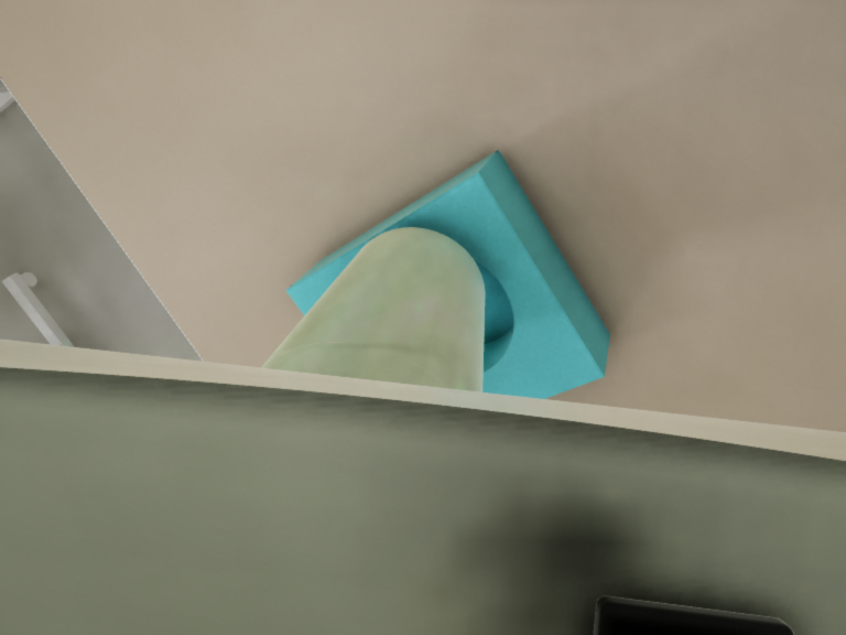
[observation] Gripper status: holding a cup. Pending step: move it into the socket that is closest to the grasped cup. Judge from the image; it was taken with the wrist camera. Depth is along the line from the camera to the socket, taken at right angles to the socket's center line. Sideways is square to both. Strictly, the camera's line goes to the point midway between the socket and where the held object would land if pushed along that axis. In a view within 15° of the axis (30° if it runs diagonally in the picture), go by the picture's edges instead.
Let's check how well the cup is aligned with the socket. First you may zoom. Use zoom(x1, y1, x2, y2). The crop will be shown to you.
zoom(240, 130, 660, 550)
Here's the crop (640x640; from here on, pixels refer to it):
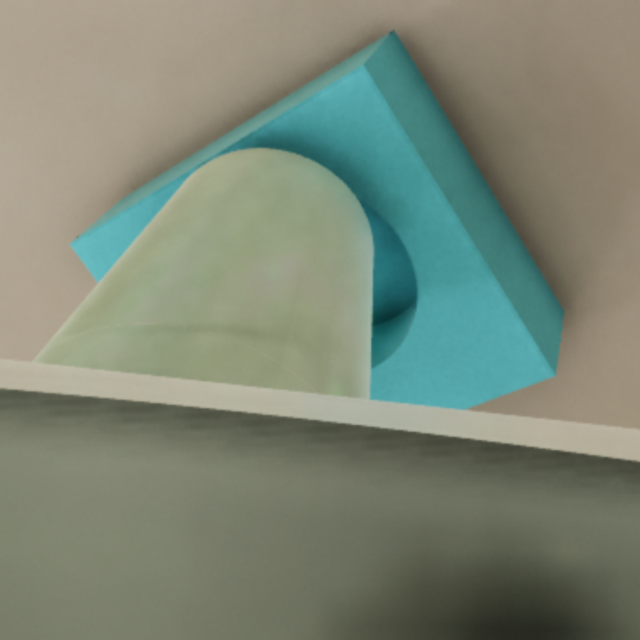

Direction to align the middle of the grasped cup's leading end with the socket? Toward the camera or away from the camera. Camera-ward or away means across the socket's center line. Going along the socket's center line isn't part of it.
away

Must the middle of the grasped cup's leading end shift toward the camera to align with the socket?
no

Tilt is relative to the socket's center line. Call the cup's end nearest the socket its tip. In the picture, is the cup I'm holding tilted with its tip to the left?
Yes

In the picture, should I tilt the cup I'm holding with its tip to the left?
No
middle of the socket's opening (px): (307,284)
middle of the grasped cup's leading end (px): (269,243)
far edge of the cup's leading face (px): (222,315)
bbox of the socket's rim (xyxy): [204, 180, 417, 378]
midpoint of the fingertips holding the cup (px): (353,593)
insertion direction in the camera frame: [0.31, -0.46, 0.84]
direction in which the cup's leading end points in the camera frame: [0.17, -0.50, 0.85]
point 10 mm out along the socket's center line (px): (298,298)
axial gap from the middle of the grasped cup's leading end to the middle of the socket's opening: 12 mm
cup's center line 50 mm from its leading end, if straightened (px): (210,321)
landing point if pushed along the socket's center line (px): (281,228)
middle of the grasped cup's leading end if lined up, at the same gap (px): (297,301)
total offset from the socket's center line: 21 mm
